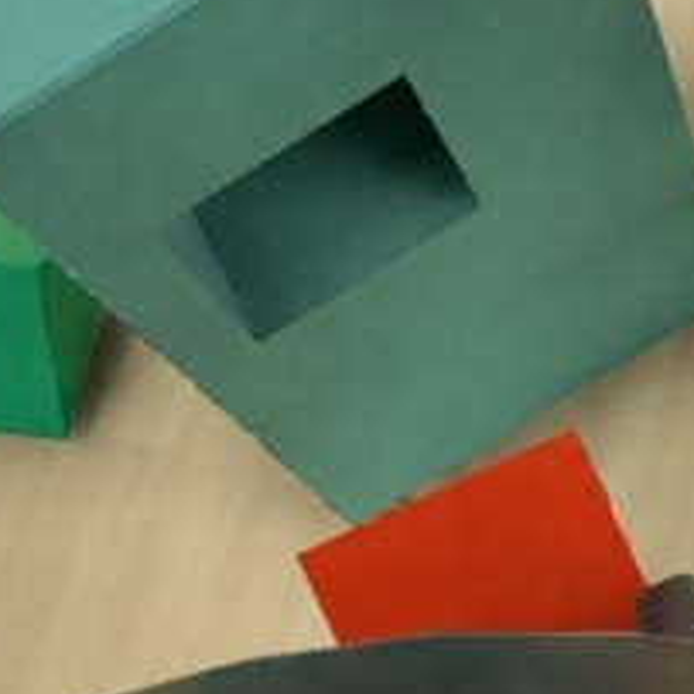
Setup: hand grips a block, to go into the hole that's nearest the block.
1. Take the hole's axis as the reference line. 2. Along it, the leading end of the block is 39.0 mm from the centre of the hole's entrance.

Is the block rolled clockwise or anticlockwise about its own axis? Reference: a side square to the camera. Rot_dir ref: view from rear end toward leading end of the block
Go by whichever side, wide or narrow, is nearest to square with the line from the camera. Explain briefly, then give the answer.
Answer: Across its leading end, its midline runs from (340, 594) to (600, 477)
Square to the camera, that would run from (336, 590) to (601, 483)
So it's rolled about 6° anticlockwise
Answer: Anticlockwise
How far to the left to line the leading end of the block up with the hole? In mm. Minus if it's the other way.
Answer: -3.0
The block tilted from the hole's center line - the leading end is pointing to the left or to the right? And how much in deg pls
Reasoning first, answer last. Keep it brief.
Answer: Leading end at (468, 536)
10 mm back along its center line: (503, 623)
If it were straight, that would be at (513, 618)
The difference has a component of 10.5 px to the left
At about 10.0 px/mm, that's 10.5 / 10.0 = 1.0 mm
Its rear end leans asin(1.0 / 10) = 6° that way, so its leading end points to the right
Answer: 6° right
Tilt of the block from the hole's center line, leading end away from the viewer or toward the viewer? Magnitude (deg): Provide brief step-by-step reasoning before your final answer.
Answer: Leading end at (468, 536)
10 mm back along its center line: (503, 623)
If it were straight, that would be at (513, 618)
The difference has a component of 0.1 px away from the viewer
At about 3.29 px/mm, that's 0.1 / 3.29 = 0.0 mm
Its rear end leans asin(0.0 / 10) = 0° that way
Answer: 0°
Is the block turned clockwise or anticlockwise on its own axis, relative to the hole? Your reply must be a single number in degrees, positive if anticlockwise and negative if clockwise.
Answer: -2
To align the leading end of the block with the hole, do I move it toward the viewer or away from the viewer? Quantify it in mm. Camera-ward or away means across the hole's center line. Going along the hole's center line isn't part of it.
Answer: 4.5 mm toward
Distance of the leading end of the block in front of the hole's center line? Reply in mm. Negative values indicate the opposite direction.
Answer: -4.5
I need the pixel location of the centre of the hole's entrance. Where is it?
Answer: (326, 218)
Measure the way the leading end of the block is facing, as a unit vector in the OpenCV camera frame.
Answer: [-0.33, -0.85, 0.41]
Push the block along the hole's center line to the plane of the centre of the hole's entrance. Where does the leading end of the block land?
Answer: (313, 251)
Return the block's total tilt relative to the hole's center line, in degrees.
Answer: 6
